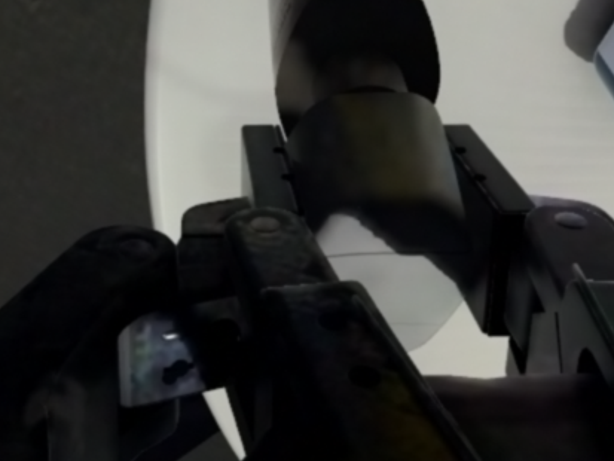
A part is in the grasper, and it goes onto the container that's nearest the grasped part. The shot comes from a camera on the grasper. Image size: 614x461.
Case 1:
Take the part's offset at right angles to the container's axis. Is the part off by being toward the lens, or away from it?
Away from the lens, 6.6 mm.
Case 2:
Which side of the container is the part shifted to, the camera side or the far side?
The far side, 6.6 mm.
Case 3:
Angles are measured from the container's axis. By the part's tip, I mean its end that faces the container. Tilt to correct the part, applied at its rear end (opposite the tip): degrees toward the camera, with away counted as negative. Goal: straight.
11°
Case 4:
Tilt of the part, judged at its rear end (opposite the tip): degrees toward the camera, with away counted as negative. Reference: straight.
-11°
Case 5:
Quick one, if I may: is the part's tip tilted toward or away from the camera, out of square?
Toward
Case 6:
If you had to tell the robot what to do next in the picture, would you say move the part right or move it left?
I'd say move it right.
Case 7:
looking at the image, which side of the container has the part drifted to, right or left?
left
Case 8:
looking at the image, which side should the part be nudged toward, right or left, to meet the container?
right
